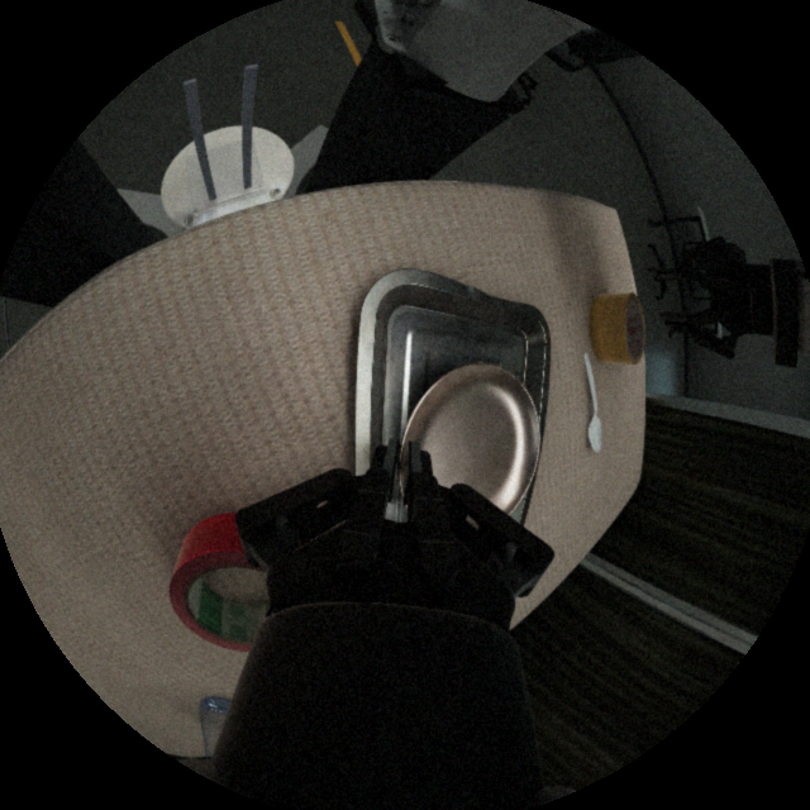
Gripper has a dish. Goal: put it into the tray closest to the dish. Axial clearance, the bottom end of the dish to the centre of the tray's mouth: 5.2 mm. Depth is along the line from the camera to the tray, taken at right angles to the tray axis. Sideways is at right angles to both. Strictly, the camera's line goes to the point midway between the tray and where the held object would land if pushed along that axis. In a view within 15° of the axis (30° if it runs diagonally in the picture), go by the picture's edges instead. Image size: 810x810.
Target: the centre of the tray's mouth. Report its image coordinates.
(470, 451)
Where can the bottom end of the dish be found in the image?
(472, 454)
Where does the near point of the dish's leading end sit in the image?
(418, 429)
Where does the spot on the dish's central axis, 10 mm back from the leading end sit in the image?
(480, 456)
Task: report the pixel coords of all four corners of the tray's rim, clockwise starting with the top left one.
(379, 281), (545, 321), (513, 543), (368, 591)
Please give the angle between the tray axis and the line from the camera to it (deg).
43 degrees
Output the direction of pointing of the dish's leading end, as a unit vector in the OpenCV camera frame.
[-0.44, -0.07, 0.90]
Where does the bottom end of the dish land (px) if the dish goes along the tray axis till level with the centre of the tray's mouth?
(468, 452)
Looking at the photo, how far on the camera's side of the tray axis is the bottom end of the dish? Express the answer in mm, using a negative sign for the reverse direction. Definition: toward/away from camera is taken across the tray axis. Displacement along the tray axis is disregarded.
1.4
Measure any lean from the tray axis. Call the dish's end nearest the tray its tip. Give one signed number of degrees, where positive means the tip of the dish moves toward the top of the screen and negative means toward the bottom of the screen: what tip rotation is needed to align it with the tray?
4
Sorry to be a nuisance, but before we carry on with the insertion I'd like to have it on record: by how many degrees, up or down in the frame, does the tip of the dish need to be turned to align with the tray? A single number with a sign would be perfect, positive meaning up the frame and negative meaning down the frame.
+4°
